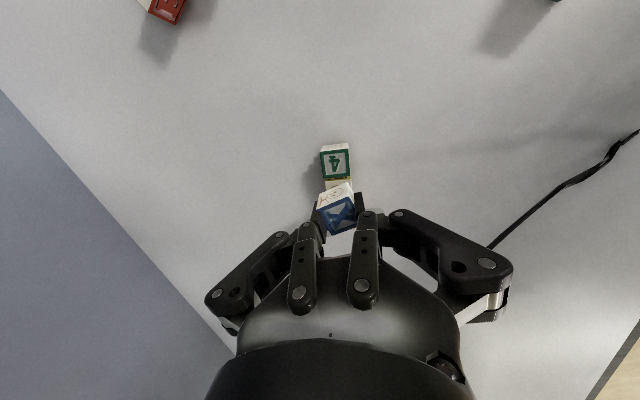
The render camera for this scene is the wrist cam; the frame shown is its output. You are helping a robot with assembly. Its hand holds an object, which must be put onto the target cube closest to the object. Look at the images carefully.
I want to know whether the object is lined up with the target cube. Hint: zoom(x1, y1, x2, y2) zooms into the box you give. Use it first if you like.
zoom(290, 140, 390, 240)
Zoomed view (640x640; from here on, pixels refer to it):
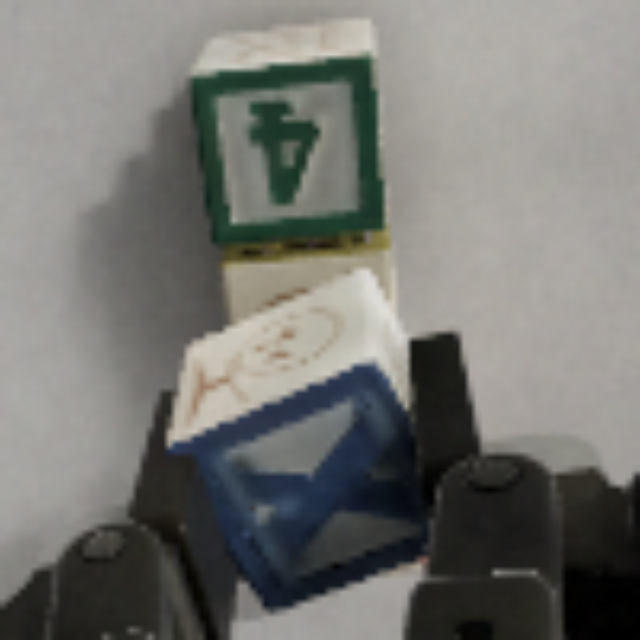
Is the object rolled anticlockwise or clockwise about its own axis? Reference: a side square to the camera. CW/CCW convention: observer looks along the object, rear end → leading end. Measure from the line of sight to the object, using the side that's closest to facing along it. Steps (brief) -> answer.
Across its leading end, its midline runs from [230, 423] to [412, 346]
Square to the camera, that would run from [218, 384] to [420, 387]
So it's rolled about 27° anticlockwise
Answer: anticlockwise
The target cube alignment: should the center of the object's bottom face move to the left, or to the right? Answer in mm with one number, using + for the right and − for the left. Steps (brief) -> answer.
Leading end at [318, 386], target cube at [308, 298]
Gap along the axis ≈ 33.1 mm
Pushed straight on, it lands at [322, 299]
Its miss has a component of 13.6 px to the right
Scale that way ≈ 5.8 px/mm
Offset = 13.6 / 5.8 = 2.3 mm
Answer: -2.3
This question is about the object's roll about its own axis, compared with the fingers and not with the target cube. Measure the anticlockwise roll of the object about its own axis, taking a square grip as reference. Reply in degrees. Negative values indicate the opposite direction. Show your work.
Across its leading end, its midline runs from [230, 423] to [412, 346]
Square in the fingers, that would run from [222, 405] to [419, 365]
So it's rolled about 13° anticlockwise
Answer: 13
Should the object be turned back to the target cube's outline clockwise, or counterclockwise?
clockwise
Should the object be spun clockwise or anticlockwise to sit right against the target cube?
clockwise
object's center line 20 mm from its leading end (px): [317, 455]
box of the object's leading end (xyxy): [183, 261, 452, 497]
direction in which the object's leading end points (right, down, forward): [0.10, -0.46, 0.88]
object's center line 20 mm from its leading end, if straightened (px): [316, 453]
